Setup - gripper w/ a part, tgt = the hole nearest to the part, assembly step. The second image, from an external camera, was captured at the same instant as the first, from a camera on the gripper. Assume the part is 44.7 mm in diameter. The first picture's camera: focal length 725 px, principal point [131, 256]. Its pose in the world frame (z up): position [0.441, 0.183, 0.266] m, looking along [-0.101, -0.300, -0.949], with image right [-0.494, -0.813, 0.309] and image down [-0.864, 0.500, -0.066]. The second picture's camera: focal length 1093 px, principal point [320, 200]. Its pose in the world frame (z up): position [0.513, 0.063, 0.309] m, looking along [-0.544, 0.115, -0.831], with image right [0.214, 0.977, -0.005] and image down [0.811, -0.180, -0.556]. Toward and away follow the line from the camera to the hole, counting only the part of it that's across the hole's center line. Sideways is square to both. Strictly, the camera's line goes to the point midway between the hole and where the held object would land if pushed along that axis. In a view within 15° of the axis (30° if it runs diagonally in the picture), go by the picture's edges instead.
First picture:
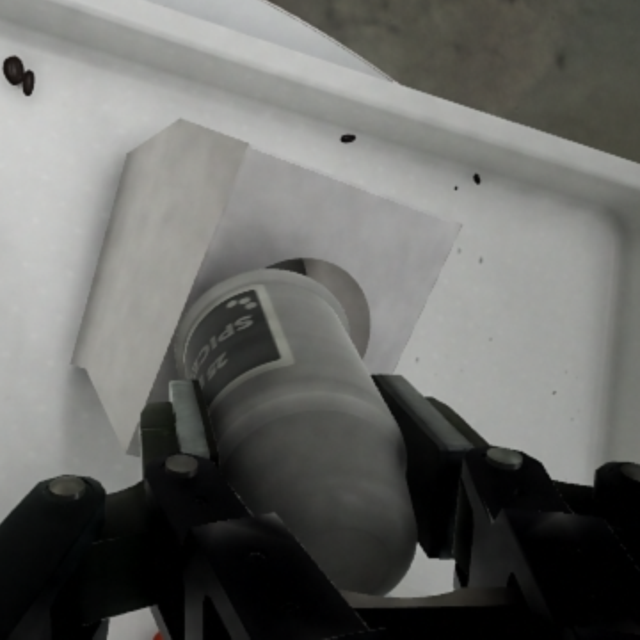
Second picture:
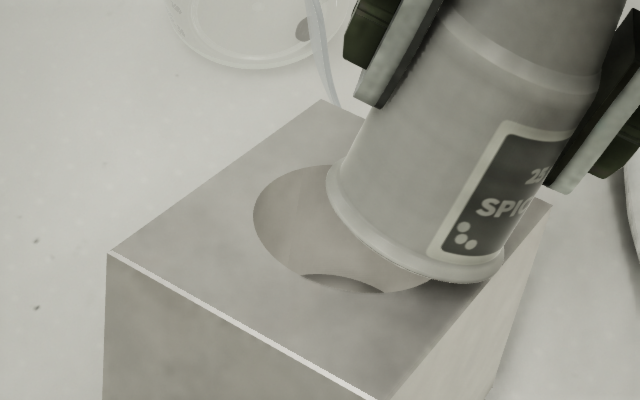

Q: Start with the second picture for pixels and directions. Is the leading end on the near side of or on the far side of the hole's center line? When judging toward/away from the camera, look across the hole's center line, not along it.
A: Near side
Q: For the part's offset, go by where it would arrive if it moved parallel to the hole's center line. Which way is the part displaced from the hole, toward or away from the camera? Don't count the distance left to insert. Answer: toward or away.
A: toward
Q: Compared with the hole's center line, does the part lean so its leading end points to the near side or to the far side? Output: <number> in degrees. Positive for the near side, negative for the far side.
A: 6
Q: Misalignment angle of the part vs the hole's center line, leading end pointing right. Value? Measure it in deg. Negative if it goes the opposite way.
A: -14
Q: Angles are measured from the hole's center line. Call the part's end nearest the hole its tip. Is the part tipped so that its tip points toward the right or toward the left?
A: Its tip points toward the left.
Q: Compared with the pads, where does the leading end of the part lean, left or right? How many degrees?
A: 0 deg
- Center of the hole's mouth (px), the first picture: [292, 342]
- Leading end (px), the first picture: [260, 344]
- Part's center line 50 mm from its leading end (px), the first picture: [306, 476]
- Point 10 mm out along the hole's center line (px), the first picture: [309, 357]
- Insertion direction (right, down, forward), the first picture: [-0.26, -0.29, 0.92]
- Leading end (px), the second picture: [412, 222]
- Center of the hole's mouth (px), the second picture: [354, 224]
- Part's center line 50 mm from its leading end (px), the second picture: [517, 38]
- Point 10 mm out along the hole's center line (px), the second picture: [361, 190]
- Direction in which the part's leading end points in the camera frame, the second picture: [-0.39, 0.77, 0.50]
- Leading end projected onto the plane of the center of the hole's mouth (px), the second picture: [405, 247]
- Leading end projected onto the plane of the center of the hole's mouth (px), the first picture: [248, 332]
